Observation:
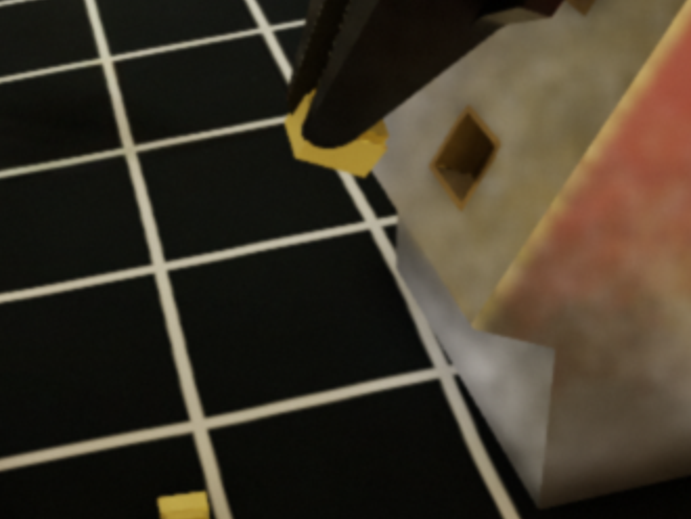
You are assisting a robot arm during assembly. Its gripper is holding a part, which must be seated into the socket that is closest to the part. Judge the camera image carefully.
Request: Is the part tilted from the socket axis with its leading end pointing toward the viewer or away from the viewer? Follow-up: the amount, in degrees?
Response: 0 deg

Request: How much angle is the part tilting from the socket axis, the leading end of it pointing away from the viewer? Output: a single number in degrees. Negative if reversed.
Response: 0

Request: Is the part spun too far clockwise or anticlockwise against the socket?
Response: clockwise
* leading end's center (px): (371, 140)
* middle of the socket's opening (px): (464, 156)
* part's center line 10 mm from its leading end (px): (312, 123)
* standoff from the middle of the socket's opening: 16.4 mm
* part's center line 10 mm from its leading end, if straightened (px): (312, 124)
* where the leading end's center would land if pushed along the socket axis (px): (465, 167)
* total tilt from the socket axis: 0 deg
